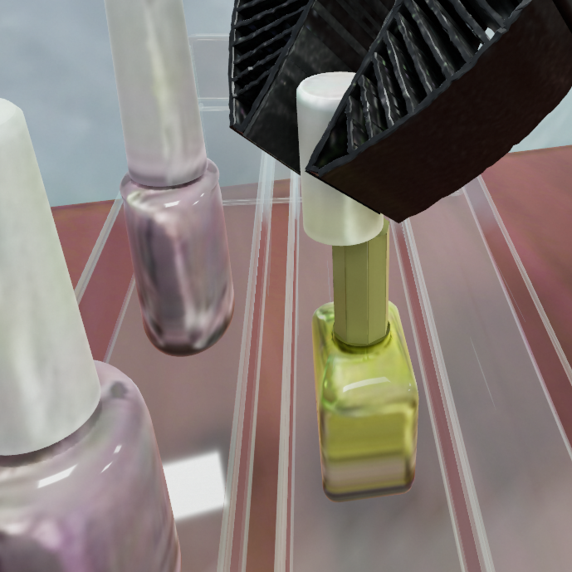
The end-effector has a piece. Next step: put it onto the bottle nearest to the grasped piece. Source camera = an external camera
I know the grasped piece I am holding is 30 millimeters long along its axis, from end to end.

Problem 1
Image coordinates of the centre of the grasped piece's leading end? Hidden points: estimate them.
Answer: (343, 224)
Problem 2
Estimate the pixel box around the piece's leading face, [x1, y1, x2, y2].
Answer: [303, 204, 383, 245]
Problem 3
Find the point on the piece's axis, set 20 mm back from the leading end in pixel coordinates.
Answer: (340, 134)
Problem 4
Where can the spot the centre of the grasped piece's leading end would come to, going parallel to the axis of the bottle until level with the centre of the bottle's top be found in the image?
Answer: (343, 230)
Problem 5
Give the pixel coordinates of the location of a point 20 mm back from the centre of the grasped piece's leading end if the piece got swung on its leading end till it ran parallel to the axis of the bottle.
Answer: (341, 134)
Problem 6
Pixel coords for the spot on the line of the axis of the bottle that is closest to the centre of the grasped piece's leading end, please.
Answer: (360, 218)
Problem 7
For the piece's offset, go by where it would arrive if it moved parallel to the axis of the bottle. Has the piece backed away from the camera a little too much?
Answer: No
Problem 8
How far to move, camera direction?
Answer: 2 mm away from the camera.
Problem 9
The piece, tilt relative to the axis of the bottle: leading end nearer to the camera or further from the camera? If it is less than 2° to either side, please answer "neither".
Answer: neither
